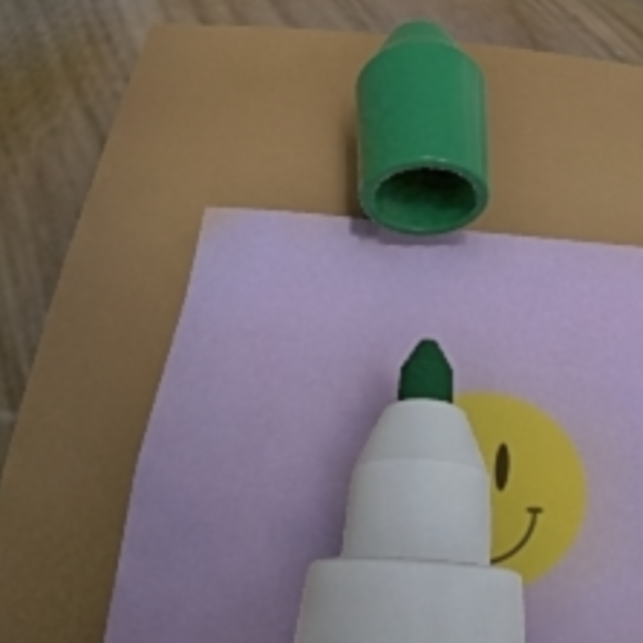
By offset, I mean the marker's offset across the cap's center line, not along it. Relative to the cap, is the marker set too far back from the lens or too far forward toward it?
Too far forward toward the lens, 9 mm.
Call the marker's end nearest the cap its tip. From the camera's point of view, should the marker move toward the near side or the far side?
Toward the far side.
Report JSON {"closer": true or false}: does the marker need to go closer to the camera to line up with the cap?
{"closer": false}
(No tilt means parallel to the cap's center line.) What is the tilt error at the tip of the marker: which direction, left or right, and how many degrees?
Right, 4°
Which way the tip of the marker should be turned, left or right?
It should be turned to the left.
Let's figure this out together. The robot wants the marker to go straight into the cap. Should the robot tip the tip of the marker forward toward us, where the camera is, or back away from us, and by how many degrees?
Forward toward us, 3 degrees.
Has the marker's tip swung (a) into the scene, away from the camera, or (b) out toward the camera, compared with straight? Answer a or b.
a
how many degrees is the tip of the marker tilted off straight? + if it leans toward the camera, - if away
-3°
